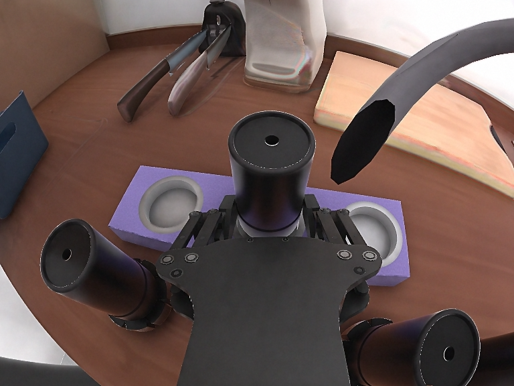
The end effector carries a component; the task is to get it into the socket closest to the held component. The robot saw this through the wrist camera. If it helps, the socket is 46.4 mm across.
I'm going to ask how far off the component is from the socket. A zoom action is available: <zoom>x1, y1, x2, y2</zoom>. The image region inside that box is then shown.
<zoom>150, 60, 380, 290</zoom>
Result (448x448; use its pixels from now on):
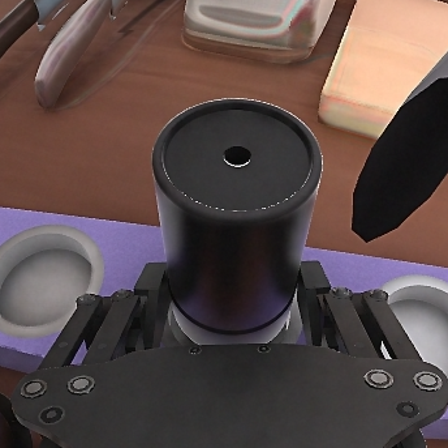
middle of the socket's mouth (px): (229, 308)
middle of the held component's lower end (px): (231, 298)
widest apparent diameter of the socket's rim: 122 px
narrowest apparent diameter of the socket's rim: 106 px
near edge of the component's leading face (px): (228, 354)
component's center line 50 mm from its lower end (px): (234, 215)
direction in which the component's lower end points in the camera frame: [0.02, 0.52, 0.85]
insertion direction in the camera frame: [0.02, 0.58, 0.81]
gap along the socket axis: 7 mm
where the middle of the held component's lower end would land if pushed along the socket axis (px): (230, 308)
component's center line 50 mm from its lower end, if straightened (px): (235, 205)

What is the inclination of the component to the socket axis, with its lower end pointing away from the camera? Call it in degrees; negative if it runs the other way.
4

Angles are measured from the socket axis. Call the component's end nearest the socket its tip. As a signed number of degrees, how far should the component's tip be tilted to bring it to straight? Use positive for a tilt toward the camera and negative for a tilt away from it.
+4°
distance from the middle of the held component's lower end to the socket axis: 1 mm
